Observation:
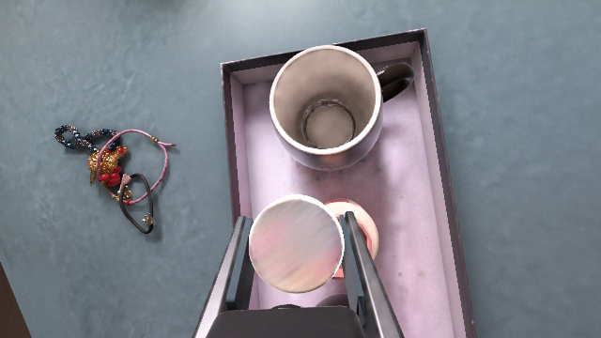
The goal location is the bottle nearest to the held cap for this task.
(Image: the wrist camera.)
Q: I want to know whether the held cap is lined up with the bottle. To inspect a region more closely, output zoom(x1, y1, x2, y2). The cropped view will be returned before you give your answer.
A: zoom(210, 88, 460, 338)
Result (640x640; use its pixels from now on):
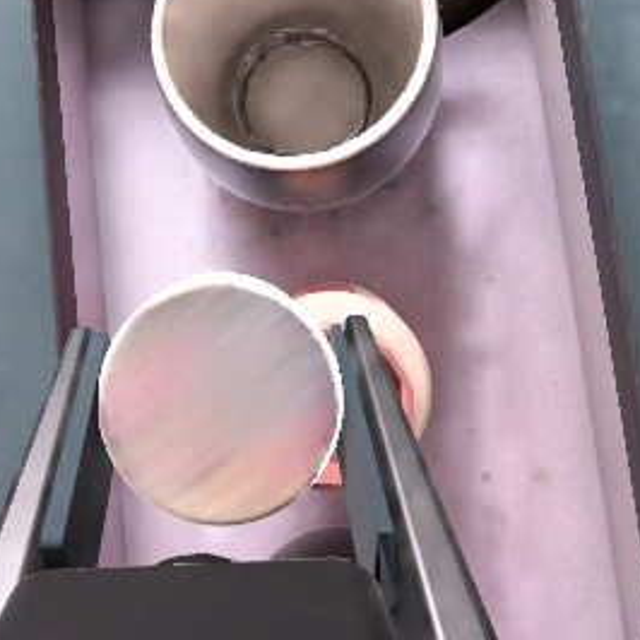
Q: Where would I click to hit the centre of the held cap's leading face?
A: (221, 378)
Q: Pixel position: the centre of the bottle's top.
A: (333, 409)
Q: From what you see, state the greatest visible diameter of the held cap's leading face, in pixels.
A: 216 px
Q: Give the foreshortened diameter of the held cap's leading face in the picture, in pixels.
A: 212 px
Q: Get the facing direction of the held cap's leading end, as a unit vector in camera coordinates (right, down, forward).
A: [0.00, 0.05, 1.00]
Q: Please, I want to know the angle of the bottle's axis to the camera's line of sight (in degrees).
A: 12 deg
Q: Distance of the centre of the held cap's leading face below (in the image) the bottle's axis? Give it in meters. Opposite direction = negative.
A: -0.0094
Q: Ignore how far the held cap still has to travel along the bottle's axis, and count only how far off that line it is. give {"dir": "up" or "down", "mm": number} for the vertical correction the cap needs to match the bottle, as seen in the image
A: {"dir": "down", "mm": 9.4}
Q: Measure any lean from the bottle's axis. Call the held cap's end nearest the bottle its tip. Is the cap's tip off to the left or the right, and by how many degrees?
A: The left, 9°
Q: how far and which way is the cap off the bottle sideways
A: 20.8 mm left
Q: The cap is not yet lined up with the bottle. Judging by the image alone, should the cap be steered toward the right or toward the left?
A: Toward the right
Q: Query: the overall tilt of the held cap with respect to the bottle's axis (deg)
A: 9 deg
